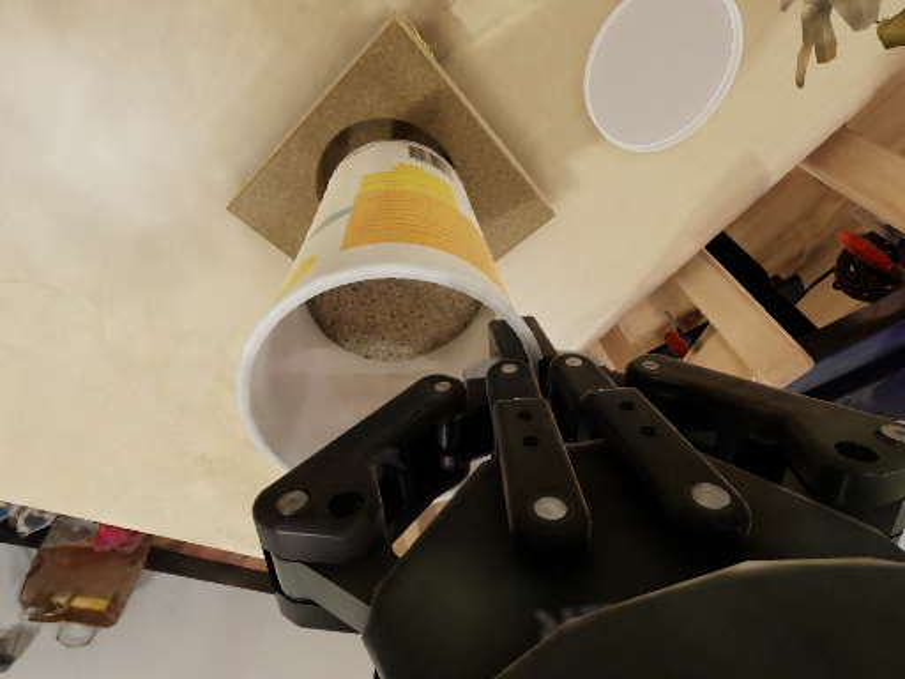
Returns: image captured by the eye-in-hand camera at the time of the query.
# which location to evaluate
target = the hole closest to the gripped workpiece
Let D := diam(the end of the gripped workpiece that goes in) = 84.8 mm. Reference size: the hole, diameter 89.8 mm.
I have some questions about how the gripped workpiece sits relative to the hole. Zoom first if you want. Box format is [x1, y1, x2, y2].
[160, 30, 680, 550]
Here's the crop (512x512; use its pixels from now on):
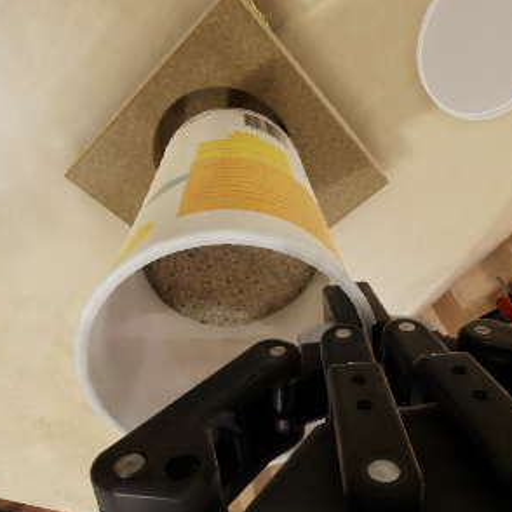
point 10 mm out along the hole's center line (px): [224, 166]
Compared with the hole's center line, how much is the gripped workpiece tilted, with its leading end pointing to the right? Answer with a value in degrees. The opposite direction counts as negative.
0.3
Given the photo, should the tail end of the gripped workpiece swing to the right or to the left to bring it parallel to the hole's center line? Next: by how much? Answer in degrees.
0.3° right
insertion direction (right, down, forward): [-0.09, -0.64, 0.76]
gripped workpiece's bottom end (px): [233, 182]
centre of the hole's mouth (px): [224, 160]
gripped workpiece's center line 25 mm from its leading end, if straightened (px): [234, 202]
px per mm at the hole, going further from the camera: 1.5
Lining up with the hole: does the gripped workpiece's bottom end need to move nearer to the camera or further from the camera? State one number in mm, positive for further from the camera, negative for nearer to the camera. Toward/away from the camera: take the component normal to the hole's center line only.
-1
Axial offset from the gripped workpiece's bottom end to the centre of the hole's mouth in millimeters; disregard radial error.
Can't tell exactly from this far: about 24 to 57 mm. A closer look would help.
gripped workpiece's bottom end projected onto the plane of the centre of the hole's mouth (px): [233, 162]
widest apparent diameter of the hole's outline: 144 px
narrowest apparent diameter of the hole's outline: 132 px
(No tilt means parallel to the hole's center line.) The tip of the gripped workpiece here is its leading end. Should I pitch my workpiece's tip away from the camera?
No.
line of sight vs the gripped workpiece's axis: 18.1°
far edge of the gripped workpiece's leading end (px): [232, 247]
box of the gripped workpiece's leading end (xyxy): [162, 107, 303, 246]
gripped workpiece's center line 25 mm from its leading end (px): [233, 196]
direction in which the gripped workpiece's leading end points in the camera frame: [-0.09, -0.53, 0.84]
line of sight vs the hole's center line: 23.5°
